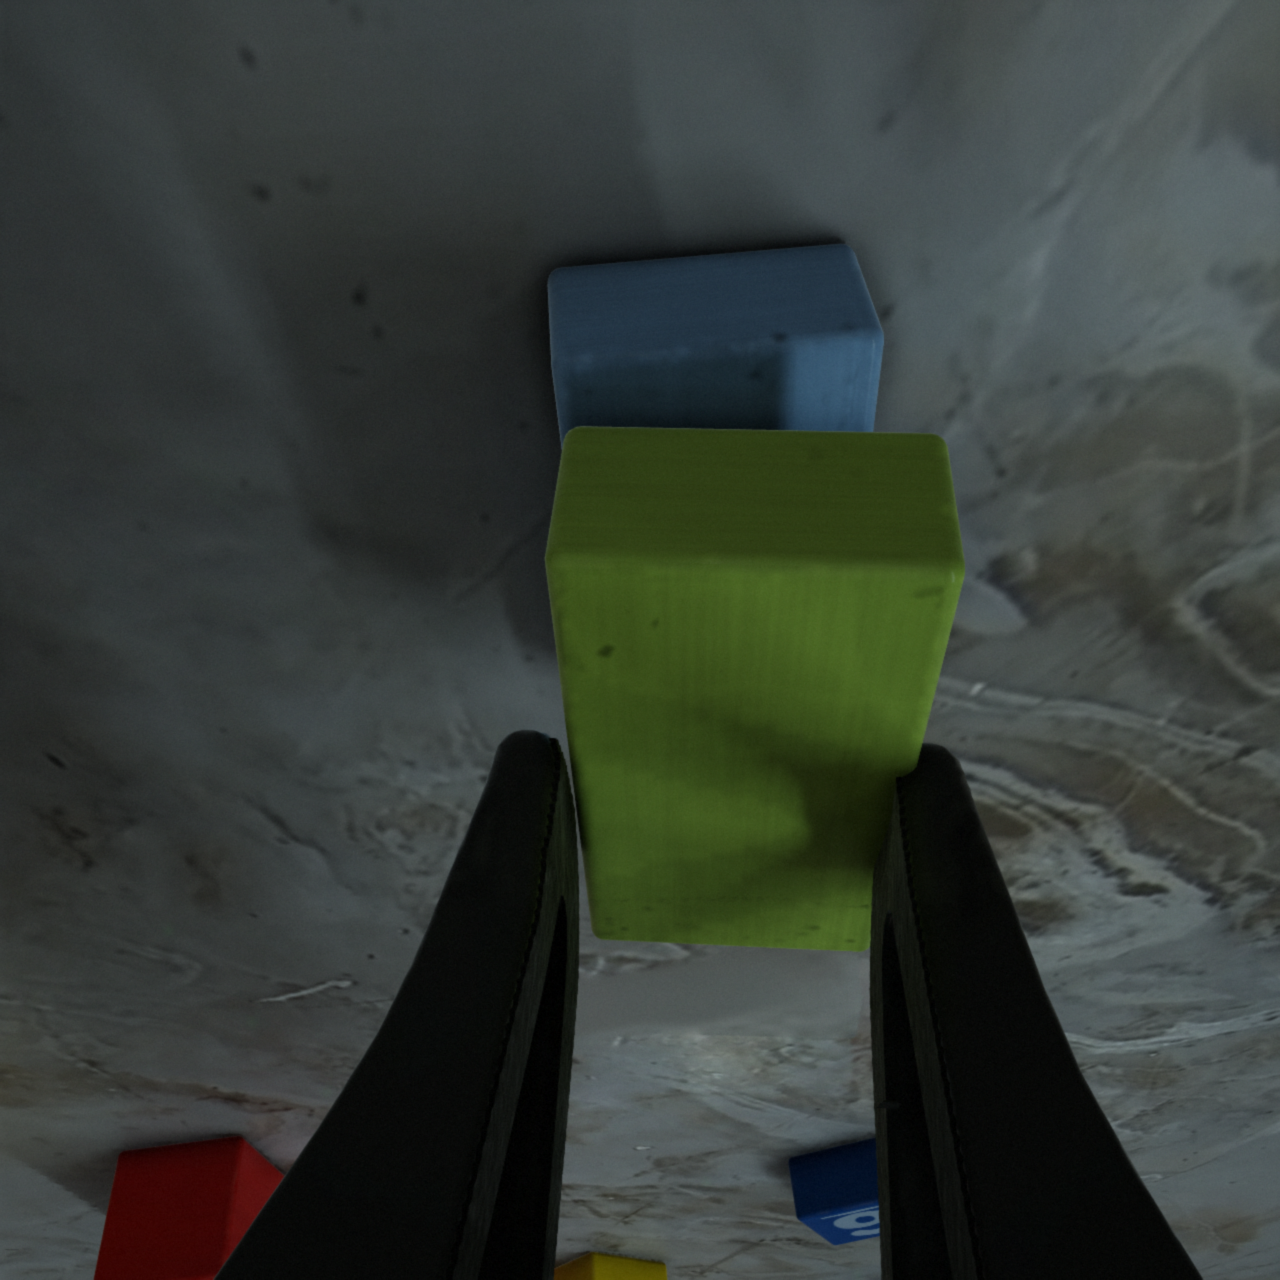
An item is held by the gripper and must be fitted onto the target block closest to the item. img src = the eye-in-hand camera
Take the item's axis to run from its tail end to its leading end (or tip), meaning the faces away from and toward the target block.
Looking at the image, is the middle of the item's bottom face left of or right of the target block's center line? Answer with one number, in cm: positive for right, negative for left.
0.1
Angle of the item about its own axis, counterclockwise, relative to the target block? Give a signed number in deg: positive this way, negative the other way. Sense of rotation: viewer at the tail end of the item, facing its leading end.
-1
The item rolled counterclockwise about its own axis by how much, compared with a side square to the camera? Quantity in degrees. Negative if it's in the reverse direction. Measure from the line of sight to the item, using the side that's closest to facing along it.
-1
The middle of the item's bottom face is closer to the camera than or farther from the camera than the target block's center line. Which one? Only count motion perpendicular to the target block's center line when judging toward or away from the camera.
closer
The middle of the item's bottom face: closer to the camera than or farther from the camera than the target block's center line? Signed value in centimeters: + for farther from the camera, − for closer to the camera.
-0.3
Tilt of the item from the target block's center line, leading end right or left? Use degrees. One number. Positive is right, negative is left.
8
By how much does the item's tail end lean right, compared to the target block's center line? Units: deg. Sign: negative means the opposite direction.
-8
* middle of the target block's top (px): (720,591)
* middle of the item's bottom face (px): (741,662)
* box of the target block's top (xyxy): [547, 331, 892, 773]
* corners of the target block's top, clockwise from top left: (547,361), (892,331), (839,751), (599,773)
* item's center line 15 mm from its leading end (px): (739,796)
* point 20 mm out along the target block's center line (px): (746,747)
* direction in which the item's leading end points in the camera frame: [0.06, -0.76, 0.64]
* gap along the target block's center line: 1.2 cm
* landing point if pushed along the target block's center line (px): (725,572)
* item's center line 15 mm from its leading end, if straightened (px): (764,794)
